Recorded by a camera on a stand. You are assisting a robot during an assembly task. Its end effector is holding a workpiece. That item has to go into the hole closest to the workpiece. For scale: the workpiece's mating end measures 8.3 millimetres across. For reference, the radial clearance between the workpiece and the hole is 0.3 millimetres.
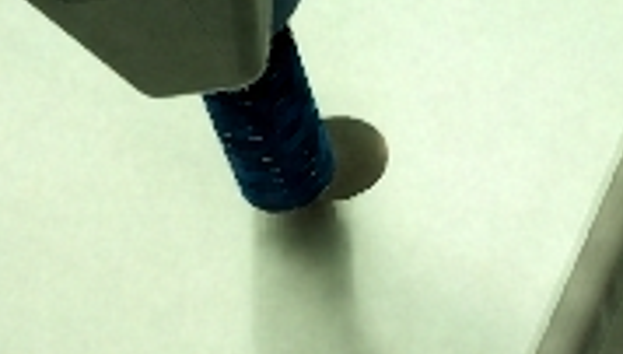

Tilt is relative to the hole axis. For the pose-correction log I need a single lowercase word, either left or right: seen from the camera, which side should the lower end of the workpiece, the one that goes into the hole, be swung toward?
left
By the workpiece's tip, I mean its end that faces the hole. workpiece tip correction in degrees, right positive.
-4.2
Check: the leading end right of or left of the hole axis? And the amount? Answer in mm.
left, 4 mm
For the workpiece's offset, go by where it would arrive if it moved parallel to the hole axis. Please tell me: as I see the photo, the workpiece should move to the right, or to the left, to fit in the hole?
To the right
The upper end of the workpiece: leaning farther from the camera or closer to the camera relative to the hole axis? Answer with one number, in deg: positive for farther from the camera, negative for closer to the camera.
3.0
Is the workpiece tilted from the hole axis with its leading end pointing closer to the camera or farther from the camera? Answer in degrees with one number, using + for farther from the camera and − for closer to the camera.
-3.0
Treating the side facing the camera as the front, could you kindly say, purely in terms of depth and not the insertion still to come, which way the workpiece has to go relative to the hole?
Toward the back
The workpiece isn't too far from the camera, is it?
No, it isn't.
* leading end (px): (288, 176)
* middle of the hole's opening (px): (334, 157)
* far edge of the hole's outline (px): (325, 117)
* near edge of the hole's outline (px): (344, 198)
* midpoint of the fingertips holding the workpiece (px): (264, 6)
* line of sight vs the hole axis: 39.8°
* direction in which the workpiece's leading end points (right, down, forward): [0.20, 0.58, 0.79]
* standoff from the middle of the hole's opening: 3 mm
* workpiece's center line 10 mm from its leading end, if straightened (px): (269, 95)
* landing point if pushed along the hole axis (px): (293, 199)
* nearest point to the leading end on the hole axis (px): (329, 133)
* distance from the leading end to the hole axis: 5 mm
